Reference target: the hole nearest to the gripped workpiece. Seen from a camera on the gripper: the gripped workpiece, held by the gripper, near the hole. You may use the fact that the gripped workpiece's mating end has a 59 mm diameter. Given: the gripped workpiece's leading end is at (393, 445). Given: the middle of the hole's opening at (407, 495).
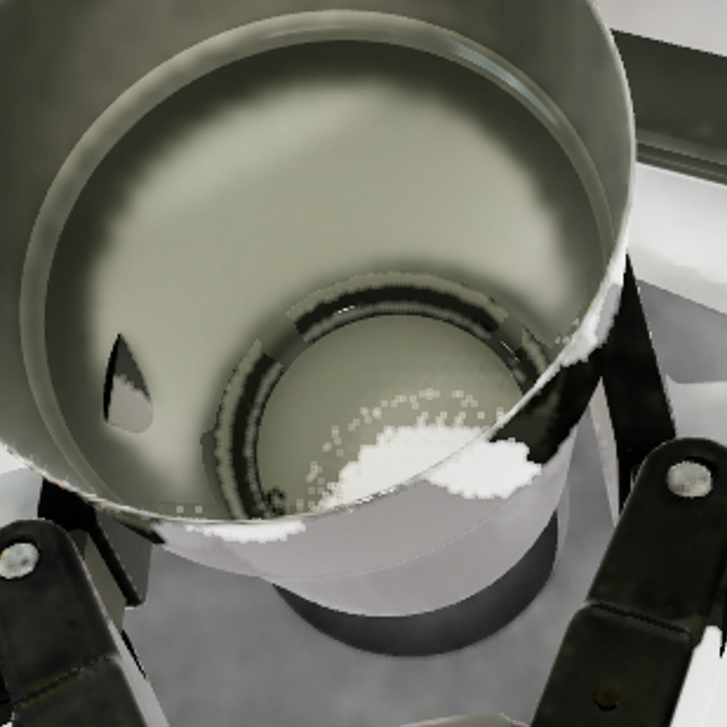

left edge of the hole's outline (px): (247, 495)
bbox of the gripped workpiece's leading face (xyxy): [236, 294, 557, 607]
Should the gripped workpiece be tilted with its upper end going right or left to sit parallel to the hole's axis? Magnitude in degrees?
right, 7.3°
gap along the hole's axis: 0.030 m
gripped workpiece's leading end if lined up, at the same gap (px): (408, 440)
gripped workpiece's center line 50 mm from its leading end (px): (340, 338)
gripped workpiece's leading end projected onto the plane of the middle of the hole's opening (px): (394, 500)
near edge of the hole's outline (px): (408, 656)
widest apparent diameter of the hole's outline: 321 px
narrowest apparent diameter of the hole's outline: 305 px
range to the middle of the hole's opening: 23.6 cm
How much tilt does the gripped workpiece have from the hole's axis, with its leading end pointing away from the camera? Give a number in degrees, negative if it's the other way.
4.2
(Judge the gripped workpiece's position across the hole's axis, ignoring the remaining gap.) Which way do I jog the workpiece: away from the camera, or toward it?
away
